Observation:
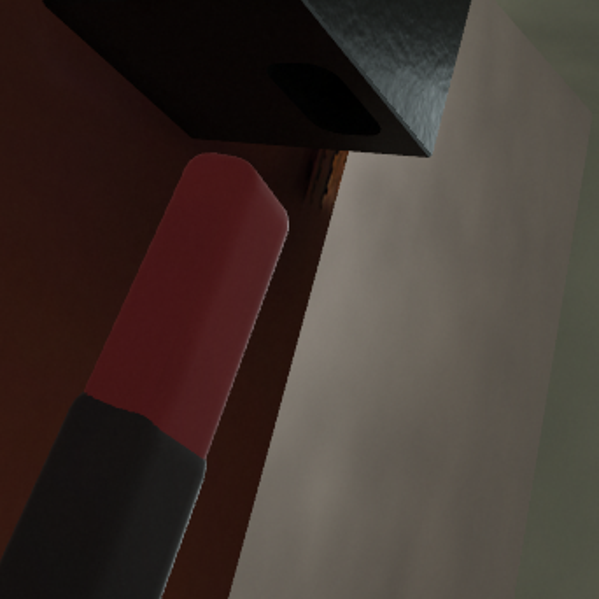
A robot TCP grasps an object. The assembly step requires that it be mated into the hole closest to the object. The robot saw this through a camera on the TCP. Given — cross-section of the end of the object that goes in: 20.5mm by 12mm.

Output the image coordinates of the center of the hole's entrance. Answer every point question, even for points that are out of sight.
(324, 100)
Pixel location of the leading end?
(246, 177)
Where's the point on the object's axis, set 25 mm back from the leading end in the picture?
(181, 342)
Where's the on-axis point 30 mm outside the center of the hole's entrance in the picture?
(262, 283)
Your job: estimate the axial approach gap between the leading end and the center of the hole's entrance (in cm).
1.64 cm
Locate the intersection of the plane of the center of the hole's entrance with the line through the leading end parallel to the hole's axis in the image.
(280, 85)
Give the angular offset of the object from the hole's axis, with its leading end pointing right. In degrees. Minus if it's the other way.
+1
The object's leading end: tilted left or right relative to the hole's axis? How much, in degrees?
right, 1°
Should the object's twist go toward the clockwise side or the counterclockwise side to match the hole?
counterclockwise
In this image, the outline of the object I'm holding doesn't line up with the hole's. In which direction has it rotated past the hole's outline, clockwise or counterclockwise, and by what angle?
Clockwise, 9°.
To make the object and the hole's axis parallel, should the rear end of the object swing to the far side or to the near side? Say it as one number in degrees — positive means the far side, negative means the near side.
+1
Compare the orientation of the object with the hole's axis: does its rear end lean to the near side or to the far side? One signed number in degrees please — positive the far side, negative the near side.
-1
